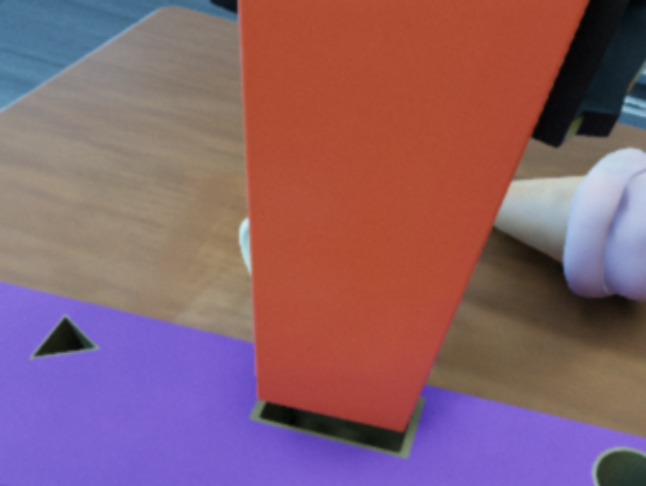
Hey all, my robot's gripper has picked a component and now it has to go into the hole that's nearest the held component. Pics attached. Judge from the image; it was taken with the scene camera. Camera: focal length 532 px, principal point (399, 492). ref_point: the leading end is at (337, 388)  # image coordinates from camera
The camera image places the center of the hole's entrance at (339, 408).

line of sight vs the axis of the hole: 38°
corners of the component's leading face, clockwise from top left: (272, 344), (412, 378), (404, 433), (256, 400)

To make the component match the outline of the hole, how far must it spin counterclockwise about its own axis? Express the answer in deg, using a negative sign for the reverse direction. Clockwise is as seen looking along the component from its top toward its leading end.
-8

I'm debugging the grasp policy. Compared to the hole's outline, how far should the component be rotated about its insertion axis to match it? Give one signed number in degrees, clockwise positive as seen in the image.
8°
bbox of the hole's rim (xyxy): [258, 366, 416, 453]
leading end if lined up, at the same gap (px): (338, 390)
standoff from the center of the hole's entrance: 5.4 mm
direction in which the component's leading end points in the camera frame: [-0.21, 0.41, 0.89]
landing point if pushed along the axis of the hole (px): (338, 406)

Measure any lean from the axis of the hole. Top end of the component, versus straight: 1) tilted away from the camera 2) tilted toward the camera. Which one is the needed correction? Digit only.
1

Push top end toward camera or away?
away
